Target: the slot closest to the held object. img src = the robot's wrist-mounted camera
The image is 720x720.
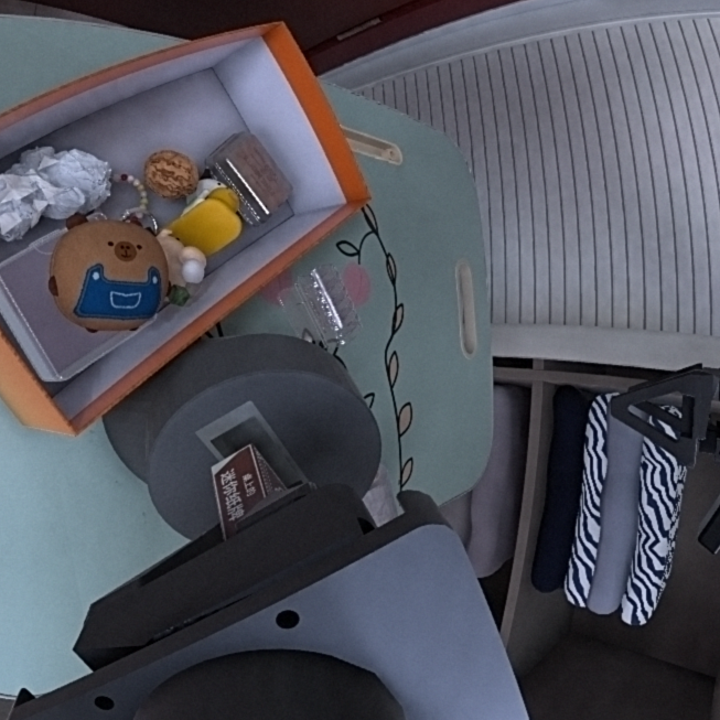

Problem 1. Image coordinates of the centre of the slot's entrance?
(267, 474)
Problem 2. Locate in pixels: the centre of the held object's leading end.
(269, 501)
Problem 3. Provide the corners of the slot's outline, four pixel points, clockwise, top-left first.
(209, 440), (254, 415), (317, 503), (278, 523)
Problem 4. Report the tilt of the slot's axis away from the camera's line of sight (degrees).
43°
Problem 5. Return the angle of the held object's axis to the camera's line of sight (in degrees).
44°
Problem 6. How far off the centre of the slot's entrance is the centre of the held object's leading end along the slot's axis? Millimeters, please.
23 mm
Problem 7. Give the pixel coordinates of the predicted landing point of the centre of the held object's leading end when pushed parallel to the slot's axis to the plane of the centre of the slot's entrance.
(259, 465)
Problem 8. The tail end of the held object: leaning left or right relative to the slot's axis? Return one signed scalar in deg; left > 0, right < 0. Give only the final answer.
-1
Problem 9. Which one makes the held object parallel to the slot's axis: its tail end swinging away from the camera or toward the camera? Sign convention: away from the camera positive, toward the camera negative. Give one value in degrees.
+2
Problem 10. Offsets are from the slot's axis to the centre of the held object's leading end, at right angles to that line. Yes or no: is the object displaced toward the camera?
Yes
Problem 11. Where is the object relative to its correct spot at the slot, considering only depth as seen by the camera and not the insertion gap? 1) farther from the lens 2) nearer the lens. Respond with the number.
2
